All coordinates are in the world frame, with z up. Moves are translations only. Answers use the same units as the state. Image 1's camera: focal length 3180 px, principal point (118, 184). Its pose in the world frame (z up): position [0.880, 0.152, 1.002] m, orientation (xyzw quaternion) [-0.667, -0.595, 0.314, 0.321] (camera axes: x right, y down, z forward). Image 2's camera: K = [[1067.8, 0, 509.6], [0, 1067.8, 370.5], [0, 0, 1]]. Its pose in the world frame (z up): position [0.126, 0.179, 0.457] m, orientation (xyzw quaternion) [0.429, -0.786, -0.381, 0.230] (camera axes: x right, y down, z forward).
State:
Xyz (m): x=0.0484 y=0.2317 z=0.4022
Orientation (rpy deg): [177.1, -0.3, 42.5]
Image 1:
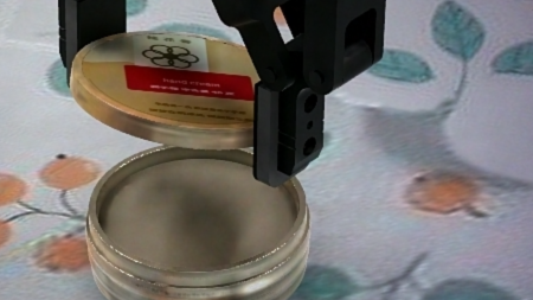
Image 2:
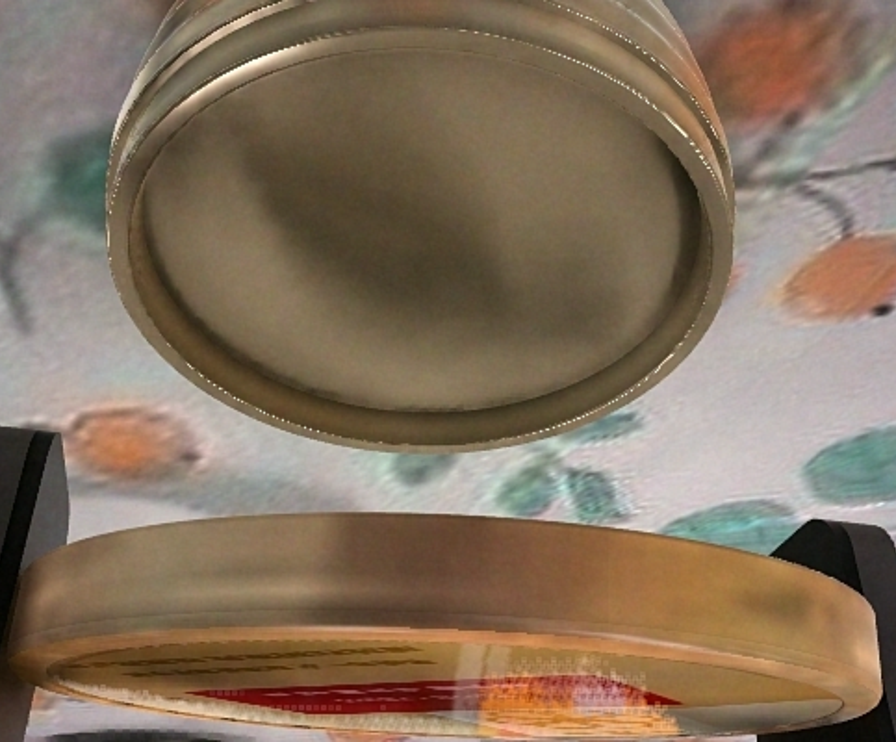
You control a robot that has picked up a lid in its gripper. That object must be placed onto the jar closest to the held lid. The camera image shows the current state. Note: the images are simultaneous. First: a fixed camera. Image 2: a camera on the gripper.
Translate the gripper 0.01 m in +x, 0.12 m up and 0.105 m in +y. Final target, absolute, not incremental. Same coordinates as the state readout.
x=0.0584 y=0.3367 z=0.5222
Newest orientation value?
[177.1, -0.3, 42.5]
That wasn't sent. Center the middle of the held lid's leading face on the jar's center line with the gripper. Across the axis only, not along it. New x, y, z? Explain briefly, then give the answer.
Now at x=0.0484 y=0.2317 z=0.4022
Move by x=0.0012 y=0.0029 z=0.0000
x: 0.0484 + 0.0012 = 0.0496
y: 0.2317 + 0.0029 = 0.2346
z: 0.4022 + 0.0000 = 0.4022
Answer: x=0.0496 y=0.2346 z=0.4022
